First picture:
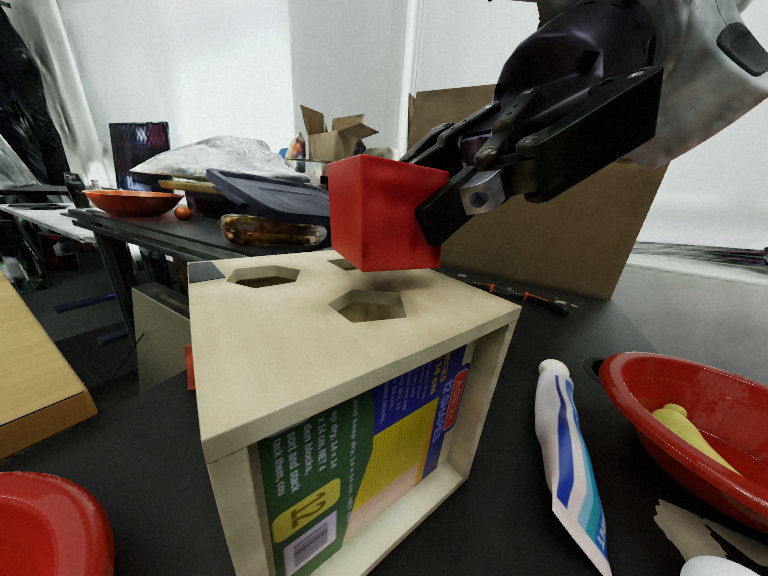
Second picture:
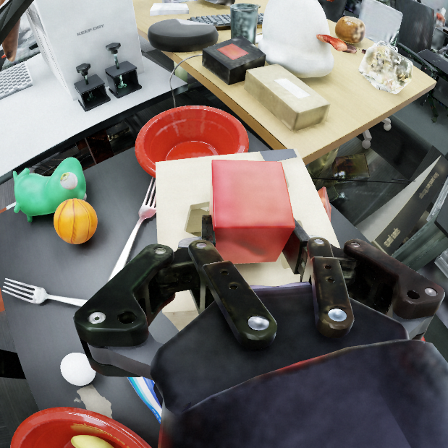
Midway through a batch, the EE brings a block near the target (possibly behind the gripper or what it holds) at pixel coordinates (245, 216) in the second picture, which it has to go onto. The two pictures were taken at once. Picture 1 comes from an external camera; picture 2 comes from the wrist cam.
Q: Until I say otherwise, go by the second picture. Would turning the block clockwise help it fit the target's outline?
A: No.
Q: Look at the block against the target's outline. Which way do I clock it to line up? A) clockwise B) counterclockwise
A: B
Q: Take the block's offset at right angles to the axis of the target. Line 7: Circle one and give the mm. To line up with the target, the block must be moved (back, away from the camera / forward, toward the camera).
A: Back, away from the camera, 23.6 mm
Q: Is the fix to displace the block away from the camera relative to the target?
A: Yes
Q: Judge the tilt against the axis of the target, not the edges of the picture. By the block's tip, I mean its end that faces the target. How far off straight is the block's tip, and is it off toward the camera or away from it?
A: 3°, away from the camera
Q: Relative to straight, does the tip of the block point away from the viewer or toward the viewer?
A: away
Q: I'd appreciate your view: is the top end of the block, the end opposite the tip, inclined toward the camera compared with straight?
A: Yes
